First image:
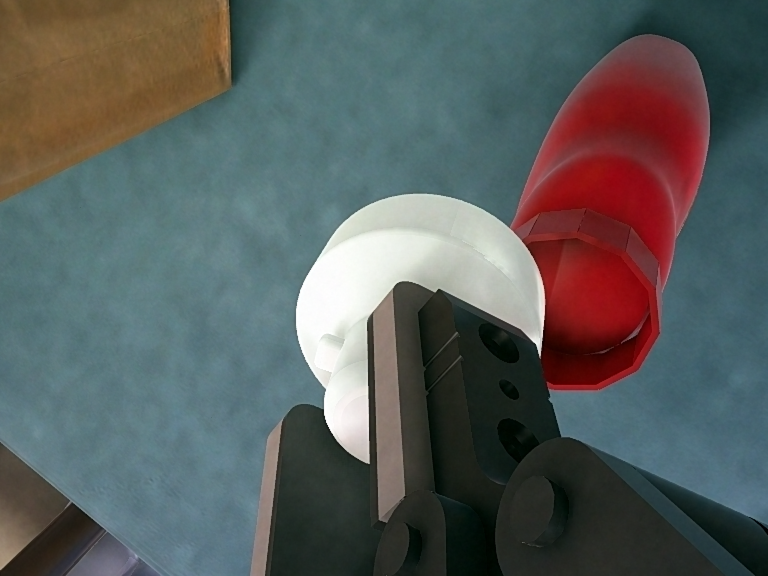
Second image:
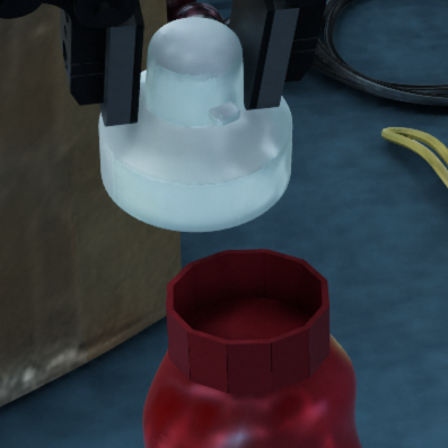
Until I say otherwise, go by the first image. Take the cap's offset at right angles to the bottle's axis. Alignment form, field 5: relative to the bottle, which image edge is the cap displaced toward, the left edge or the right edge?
Left edge

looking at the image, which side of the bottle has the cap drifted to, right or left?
left

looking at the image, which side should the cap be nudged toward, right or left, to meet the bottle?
right

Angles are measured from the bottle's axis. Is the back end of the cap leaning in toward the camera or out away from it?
away

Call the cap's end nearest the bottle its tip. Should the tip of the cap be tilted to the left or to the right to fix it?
The tip should be tilted to the right.

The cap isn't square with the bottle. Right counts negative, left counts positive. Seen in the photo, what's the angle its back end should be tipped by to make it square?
7.9°

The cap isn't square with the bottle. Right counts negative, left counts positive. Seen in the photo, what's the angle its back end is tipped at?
-7.9°

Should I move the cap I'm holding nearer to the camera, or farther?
I should move it farther.

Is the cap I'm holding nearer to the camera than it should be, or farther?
It's nearer than it should be.

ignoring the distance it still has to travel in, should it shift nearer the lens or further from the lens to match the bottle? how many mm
further from the lens, 1.3 mm
